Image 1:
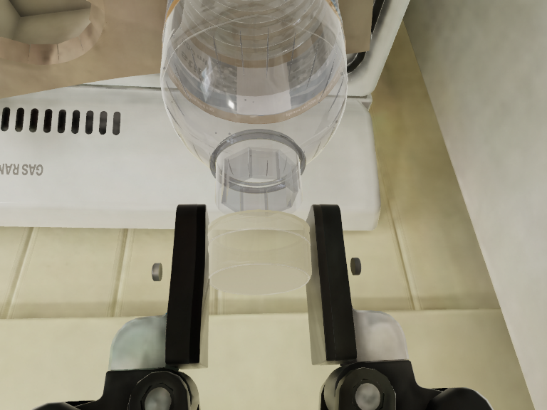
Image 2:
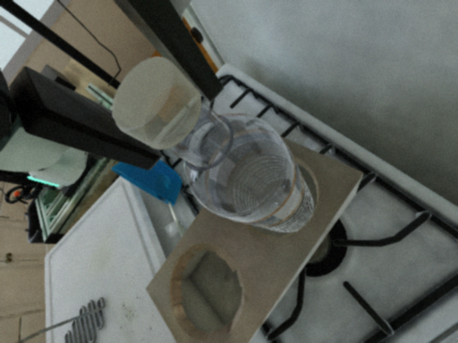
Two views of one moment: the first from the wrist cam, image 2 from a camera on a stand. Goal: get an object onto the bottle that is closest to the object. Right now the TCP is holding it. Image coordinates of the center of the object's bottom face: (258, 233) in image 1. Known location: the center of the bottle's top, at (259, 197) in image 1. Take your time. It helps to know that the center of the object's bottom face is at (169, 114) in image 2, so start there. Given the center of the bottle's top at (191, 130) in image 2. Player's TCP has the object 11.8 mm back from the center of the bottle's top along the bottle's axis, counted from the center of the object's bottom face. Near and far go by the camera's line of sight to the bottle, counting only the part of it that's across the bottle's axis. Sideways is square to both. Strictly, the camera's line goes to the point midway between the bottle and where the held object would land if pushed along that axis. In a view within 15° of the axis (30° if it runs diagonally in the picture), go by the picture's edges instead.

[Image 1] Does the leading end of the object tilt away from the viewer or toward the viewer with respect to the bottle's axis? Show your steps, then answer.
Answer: Leading end at (258, 233)
10 mm back along its center line: (258, 269)
If it were straight, that would be at (259, 267)
The difference has a component of 1.2 px away from the viewer
At about 1.59 px/mm, that's 1.2 / 1.59 = 0.8 mm
Its tail end leans asin(0.8 / 10) = 5° that way, so its leading end points toward the viewer
Answer: Toward
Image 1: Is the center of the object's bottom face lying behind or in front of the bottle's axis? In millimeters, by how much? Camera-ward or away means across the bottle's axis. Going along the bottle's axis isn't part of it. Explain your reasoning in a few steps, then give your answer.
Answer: Image 1: leading end at (258, 233), bottle at (259, 197)
Image 2: leading end at (169, 114), bottle at (191, 130)
Let g be the gap along the axis, d the offset away from image 1's camera, and s the offset to the right in image 1
s ≈ -0.5 mm
In image 1 it looks 9.5 mm out along the axis: 0.84 g + 0.55 d = 9.5
In image 2 it looks 9.4 mm out along the axis: 0.76 g - 0.65 d - 0.03 s = 9.4
Solving: g = 11.8 mm, d = -0.7 mm
Answer: In front, 0.7 mm
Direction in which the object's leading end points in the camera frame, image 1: [-0.03, -0.88, 0.47]
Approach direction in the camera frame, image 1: [-0.05, -0.85, 0.53]
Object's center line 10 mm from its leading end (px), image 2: (148, 98)
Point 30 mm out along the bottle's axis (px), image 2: (126, 78)
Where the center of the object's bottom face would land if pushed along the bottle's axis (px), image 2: (189, 130)
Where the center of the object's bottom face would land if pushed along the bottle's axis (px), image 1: (257, 196)
